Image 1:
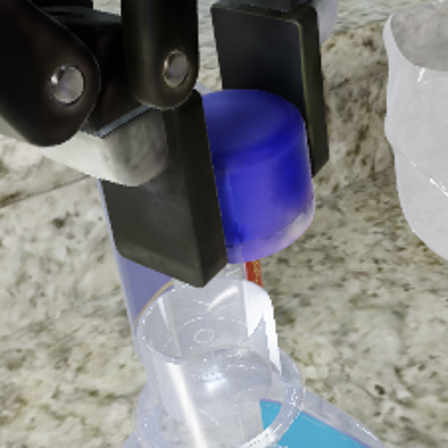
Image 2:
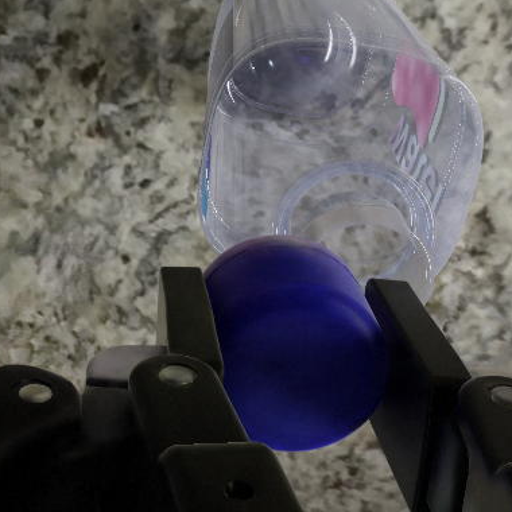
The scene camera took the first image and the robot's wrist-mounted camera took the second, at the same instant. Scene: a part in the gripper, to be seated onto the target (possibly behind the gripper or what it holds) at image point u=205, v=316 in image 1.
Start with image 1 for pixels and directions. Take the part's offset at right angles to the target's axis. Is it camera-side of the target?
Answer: No.

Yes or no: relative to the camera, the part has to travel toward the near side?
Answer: Yes

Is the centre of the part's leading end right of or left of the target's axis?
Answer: right

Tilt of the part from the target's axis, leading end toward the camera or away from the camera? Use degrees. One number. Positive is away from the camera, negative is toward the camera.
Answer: 6
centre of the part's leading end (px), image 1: (238, 213)
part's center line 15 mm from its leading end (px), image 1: (228, 150)
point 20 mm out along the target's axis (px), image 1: (188, 225)
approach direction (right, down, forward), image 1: [0.09, 0.92, 0.37]
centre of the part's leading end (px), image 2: (275, 314)
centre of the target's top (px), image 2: (364, 277)
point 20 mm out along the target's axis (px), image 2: (381, 333)
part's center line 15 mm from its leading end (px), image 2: (289, 356)
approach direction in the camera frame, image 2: [0.15, -0.32, 0.93]
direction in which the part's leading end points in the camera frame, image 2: [0.06, -0.26, 0.96]
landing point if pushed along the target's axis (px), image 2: (272, 281)
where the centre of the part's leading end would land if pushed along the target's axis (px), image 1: (247, 264)
